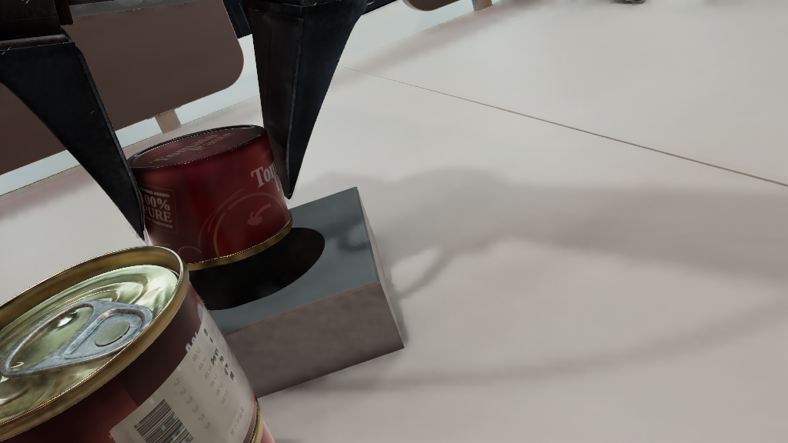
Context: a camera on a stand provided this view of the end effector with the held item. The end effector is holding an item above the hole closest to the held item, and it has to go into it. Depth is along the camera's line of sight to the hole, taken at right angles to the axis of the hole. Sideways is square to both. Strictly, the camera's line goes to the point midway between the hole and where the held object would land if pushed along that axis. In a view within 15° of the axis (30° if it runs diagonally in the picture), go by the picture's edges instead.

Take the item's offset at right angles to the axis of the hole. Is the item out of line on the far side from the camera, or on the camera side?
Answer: On the far side from the camera, 14.8 mm.
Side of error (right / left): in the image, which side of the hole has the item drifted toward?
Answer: Left
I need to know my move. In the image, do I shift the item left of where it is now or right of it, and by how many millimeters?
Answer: Right of it, 6.0 mm
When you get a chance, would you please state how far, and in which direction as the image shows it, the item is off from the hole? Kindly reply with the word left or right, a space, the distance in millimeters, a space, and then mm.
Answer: left 6.0 mm
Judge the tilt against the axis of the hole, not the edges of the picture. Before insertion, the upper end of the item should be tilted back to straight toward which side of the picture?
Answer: Left
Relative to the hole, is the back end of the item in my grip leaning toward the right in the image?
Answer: Yes
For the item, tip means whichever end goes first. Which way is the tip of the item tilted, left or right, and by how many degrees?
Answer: Left, 7.5 degrees
